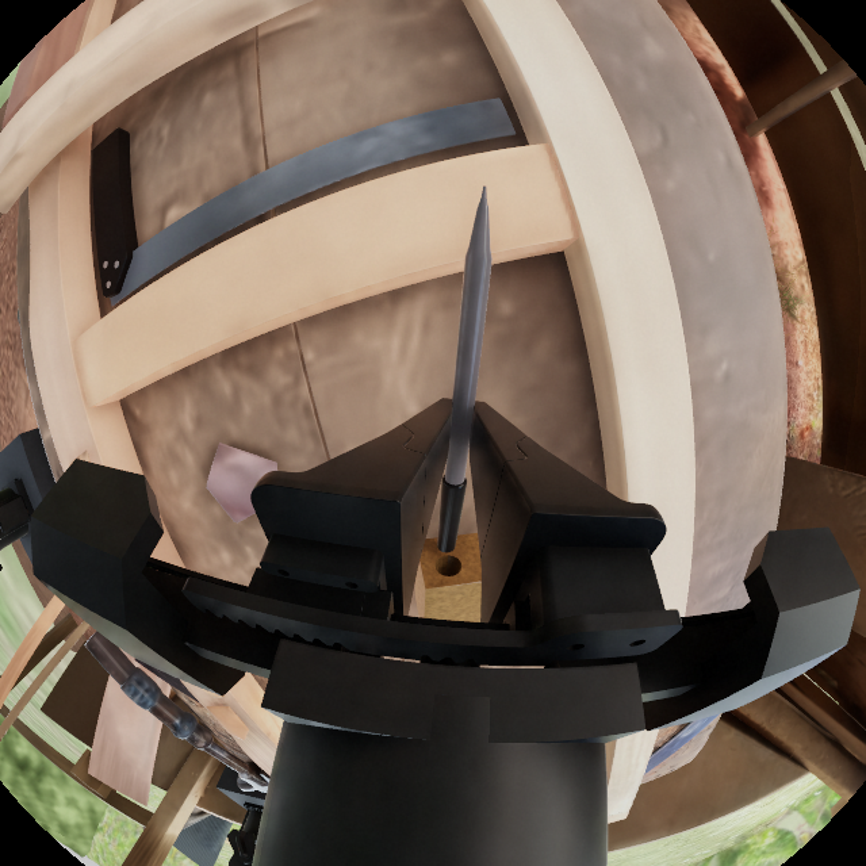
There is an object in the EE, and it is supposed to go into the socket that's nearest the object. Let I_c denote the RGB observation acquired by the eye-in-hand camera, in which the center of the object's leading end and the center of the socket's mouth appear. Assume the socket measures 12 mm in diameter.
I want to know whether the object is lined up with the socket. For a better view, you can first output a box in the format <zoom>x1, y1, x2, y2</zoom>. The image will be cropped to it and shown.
<zoom>390, 470, 530, 610</zoom>
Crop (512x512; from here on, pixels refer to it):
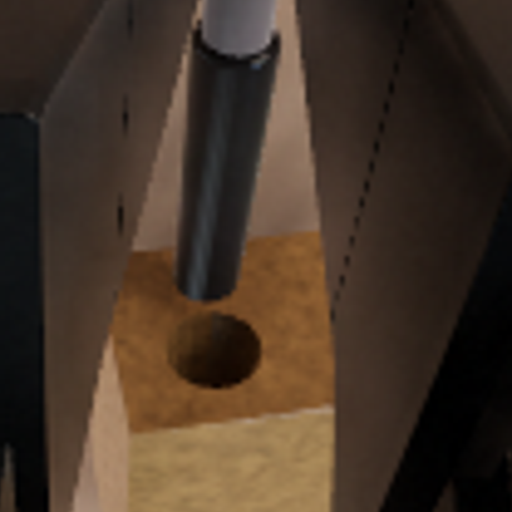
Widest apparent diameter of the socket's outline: 98 px
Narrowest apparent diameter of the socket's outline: 76 px
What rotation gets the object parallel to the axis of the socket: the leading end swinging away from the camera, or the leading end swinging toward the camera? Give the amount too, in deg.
Toward, 2°
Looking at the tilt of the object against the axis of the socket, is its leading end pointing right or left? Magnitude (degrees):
Left, 1°
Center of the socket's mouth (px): x=213, y=349
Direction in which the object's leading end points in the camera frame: [-0.05, 0.81, 0.58]
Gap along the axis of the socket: 4.4 mm
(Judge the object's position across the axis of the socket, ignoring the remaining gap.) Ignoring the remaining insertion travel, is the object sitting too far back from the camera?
Yes.
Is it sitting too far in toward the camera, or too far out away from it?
Too far out away from it
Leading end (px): x=204, y=283
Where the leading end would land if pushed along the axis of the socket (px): x=202, y=304
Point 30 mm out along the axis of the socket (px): x=232, y=189
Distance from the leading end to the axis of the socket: 7.3 mm
